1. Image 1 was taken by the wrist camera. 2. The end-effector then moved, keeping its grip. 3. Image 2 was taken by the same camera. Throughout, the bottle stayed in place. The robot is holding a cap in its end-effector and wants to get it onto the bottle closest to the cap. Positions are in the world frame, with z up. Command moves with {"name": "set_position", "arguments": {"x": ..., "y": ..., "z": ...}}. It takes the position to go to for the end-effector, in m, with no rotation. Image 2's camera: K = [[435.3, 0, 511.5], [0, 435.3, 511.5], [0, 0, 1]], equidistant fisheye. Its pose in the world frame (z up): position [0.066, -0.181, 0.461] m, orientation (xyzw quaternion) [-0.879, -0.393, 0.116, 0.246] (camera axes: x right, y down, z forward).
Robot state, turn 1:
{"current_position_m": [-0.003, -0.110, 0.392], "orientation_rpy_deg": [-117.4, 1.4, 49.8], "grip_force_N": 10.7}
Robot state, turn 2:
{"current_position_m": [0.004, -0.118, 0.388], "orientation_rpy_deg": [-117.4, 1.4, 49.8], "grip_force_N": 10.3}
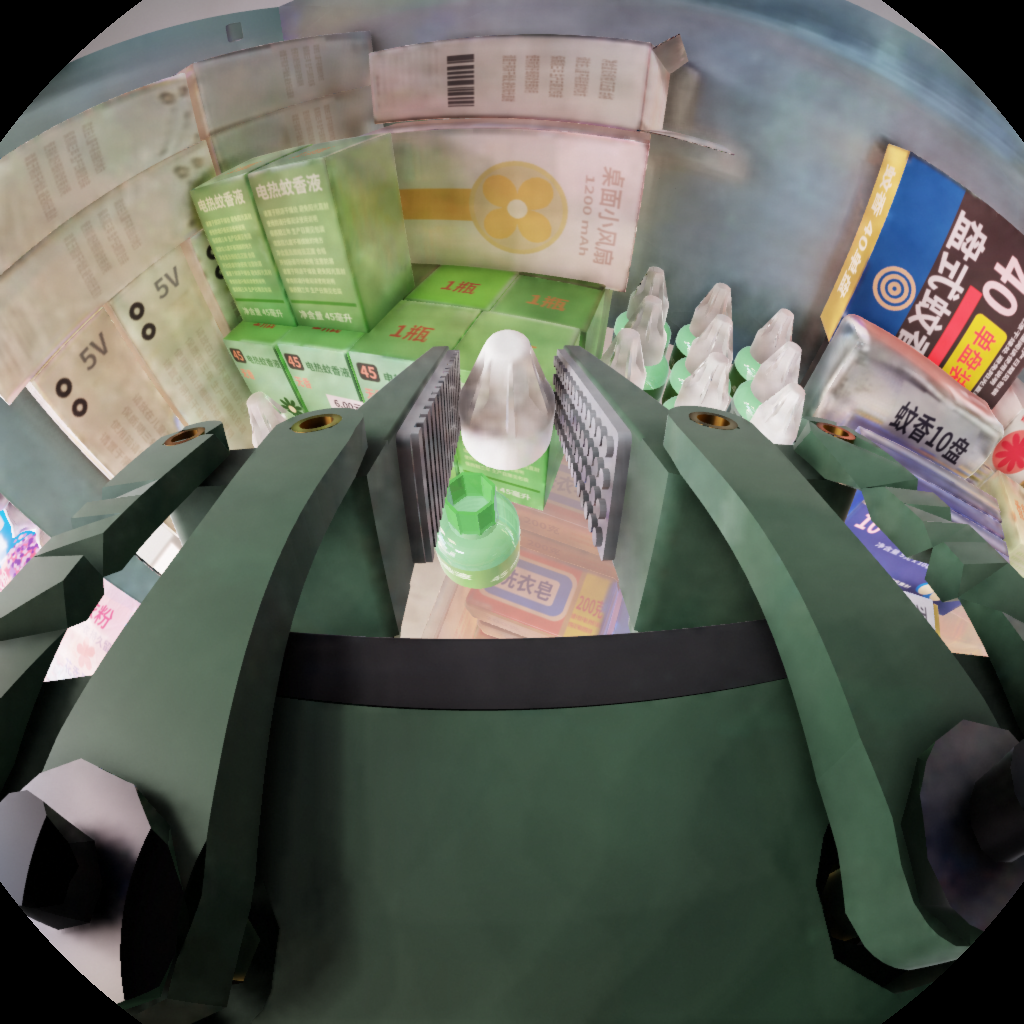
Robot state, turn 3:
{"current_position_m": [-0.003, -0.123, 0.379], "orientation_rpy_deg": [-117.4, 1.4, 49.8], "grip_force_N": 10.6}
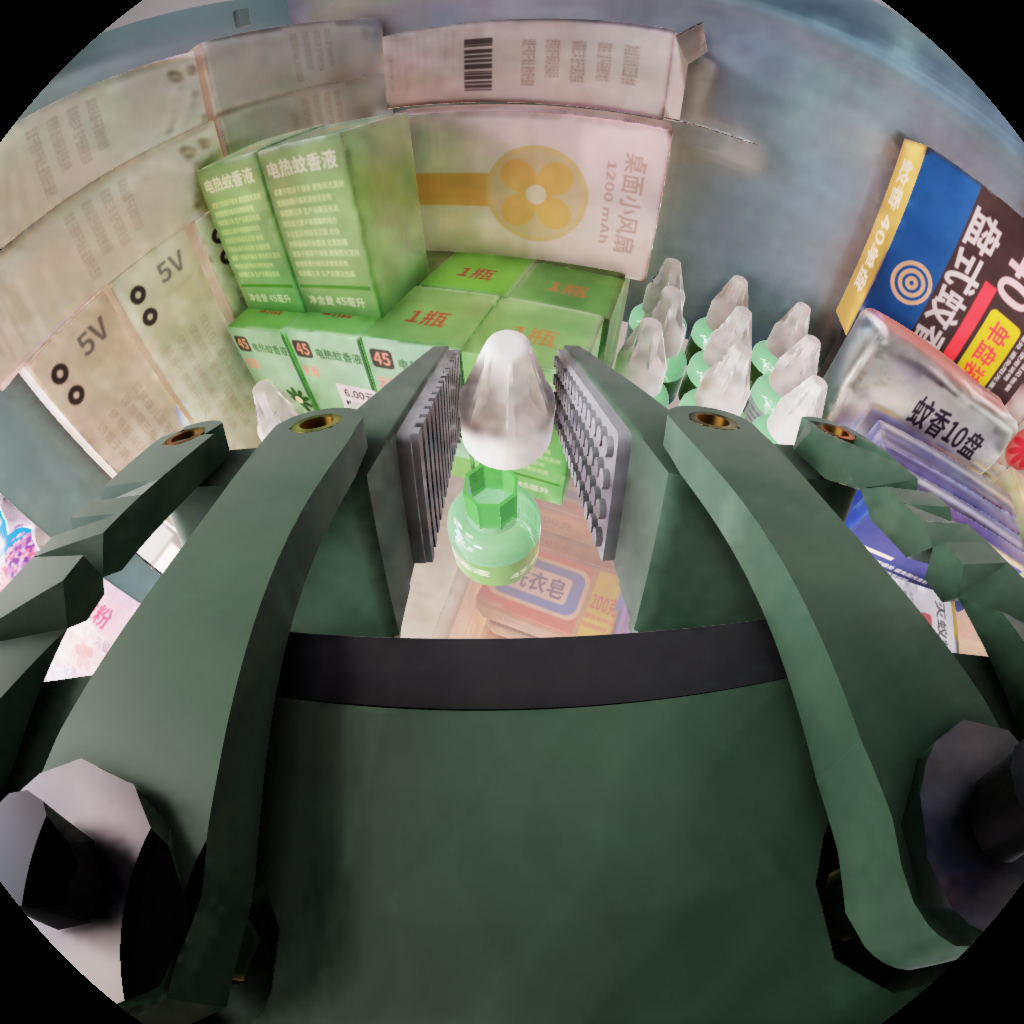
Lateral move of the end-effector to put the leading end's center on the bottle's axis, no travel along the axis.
{"name": "set_position", "arguments": {"x": -0.012, "y": -0.124, "z": 0.379}}

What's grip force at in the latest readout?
10.6 N

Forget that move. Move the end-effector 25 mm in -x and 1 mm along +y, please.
{"name": "set_position", "arguments": {"x": -0.028, "y": -0.122, "z": 0.379}}

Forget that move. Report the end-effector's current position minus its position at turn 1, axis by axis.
[0.000, -0.013, -0.013]
